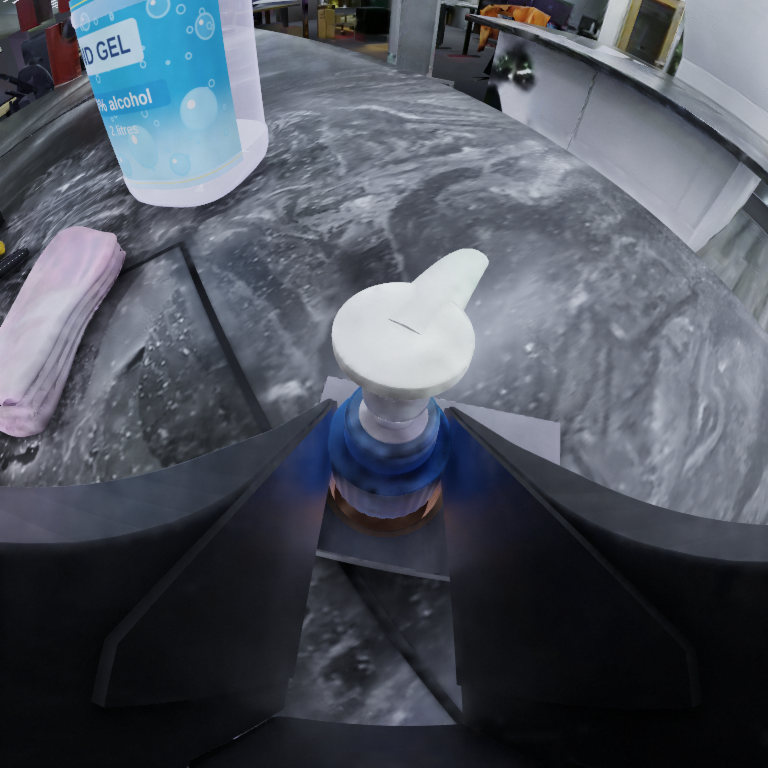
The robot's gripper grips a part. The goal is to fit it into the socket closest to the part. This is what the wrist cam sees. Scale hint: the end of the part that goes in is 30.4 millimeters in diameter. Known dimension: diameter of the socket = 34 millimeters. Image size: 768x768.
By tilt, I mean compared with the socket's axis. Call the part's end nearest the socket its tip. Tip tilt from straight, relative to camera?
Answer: 6° toward the camera.
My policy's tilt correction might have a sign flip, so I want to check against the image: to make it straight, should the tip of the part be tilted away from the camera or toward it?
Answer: The tip should be tilted away from the camera.
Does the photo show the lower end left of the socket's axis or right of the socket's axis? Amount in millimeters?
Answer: 0.2 mm left
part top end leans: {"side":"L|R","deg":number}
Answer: {"side":"L","deg":2}
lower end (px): [386, 468]
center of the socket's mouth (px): [386, 473]
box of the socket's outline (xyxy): [328, 421, 442, 530]
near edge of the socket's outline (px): [373, 529]
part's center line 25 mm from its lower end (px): [392, 426]
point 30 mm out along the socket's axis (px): [394, 437]
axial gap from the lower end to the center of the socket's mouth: 4.7 mm
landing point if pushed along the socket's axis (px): [385, 473]
